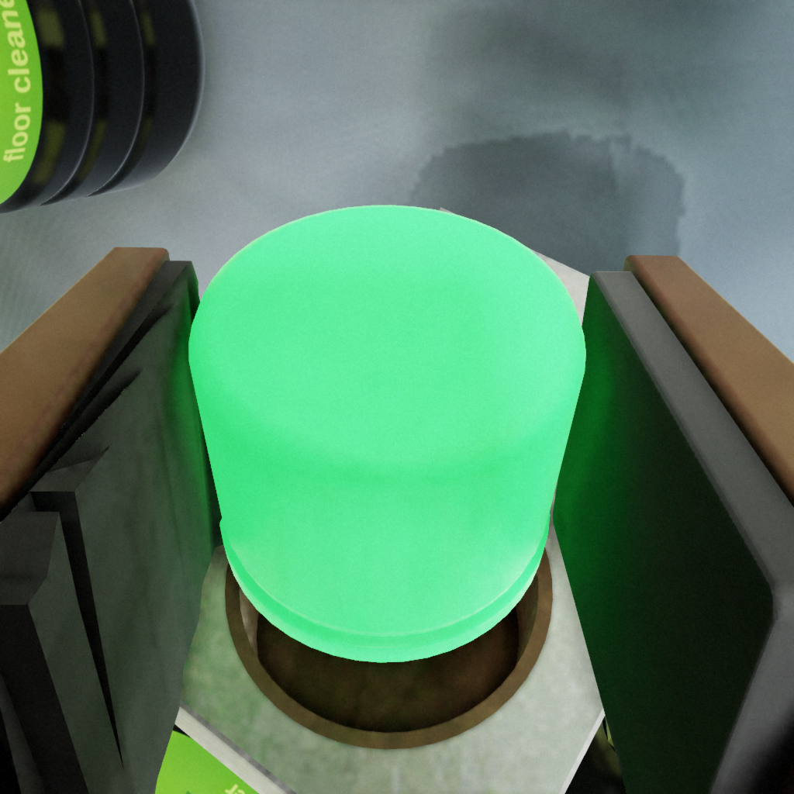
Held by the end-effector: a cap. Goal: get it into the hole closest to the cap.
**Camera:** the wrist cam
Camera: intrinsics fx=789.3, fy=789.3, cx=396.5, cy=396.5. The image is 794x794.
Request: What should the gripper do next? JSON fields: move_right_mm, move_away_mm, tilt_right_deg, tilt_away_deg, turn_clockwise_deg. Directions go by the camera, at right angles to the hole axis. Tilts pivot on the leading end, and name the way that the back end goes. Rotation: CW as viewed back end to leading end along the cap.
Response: {"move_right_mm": 0.6, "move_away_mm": 0.2, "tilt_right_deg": 0, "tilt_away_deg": -6, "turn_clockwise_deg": 0}
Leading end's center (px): x=384, y=509
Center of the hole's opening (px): x=389, y=575
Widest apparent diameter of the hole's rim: 299 px
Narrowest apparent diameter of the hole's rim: 281 px
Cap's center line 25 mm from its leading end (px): x=388, y=314
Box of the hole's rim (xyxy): [239, 449, 538, 731]
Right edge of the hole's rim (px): x=537, y=577
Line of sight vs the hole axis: 23°
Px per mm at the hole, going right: 9.0
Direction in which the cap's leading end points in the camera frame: [-0.02, 0.66, 0.75]
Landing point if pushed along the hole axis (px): x=384, y=576
